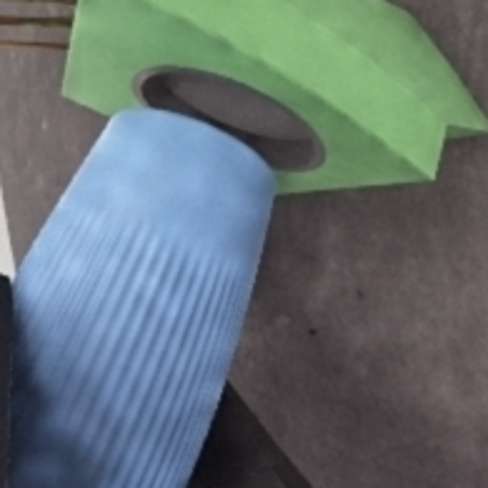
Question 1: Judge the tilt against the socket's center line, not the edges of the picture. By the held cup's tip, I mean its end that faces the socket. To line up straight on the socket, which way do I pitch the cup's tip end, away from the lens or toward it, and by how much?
Toward the lens, 4°

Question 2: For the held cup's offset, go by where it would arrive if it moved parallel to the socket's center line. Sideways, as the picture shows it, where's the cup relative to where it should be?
Too far left

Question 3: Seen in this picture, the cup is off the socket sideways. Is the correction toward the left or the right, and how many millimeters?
Toward the right, 6.4 mm
